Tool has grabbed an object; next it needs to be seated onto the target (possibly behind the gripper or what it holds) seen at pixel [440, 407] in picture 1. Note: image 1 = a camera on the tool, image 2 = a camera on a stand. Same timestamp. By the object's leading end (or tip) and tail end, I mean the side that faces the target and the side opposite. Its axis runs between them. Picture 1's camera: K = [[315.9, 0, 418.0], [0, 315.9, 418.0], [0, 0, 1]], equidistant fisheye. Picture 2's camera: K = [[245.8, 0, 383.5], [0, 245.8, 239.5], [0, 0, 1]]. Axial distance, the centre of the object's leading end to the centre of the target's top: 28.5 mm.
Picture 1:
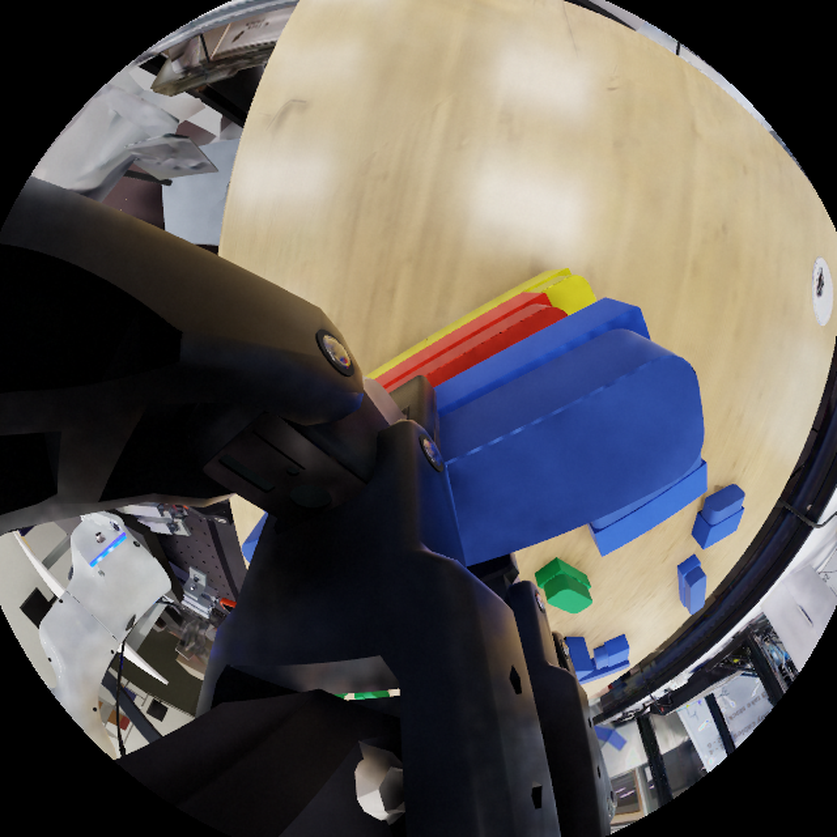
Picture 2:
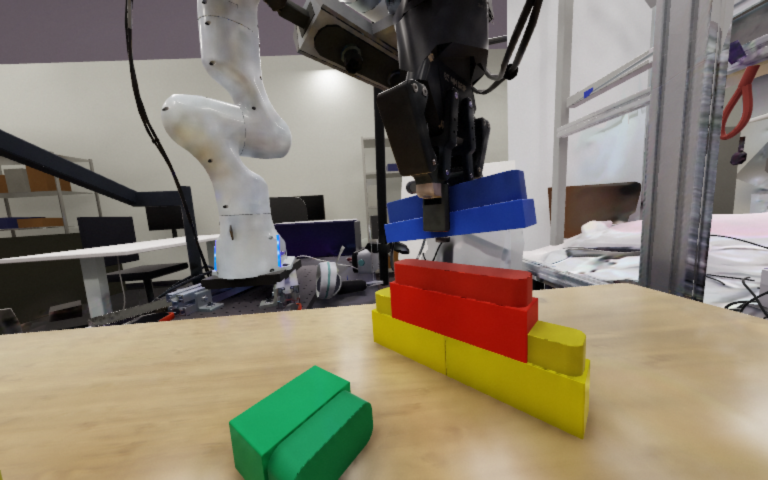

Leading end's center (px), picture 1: [438, 440]
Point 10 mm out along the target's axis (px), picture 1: [440, 416]
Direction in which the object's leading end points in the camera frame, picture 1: [0.15, -0.45, 0.88]
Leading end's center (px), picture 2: [450, 234]
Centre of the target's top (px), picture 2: [451, 266]
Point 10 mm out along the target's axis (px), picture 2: [451, 255]
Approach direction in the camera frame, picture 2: [0.06, 0.99, 0.11]
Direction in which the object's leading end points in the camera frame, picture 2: [0.16, 0.99, 0.04]
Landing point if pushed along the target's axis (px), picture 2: [451, 266]
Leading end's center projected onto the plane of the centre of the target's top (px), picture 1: [438, 407]
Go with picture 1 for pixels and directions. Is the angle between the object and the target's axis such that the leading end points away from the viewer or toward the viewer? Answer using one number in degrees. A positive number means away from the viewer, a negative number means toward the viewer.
-4.2
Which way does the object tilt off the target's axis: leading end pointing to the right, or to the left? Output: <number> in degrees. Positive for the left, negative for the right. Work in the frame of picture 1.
-5.4
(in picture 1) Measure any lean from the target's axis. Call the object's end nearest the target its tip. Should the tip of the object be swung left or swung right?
It should be swung left.
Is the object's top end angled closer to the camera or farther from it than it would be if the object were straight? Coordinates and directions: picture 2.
It's angled farther from the camera.
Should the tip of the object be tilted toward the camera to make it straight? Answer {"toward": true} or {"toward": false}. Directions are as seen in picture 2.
{"toward": false}
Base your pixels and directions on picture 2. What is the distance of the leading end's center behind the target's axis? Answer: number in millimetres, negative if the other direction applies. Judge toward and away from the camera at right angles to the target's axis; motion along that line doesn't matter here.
1
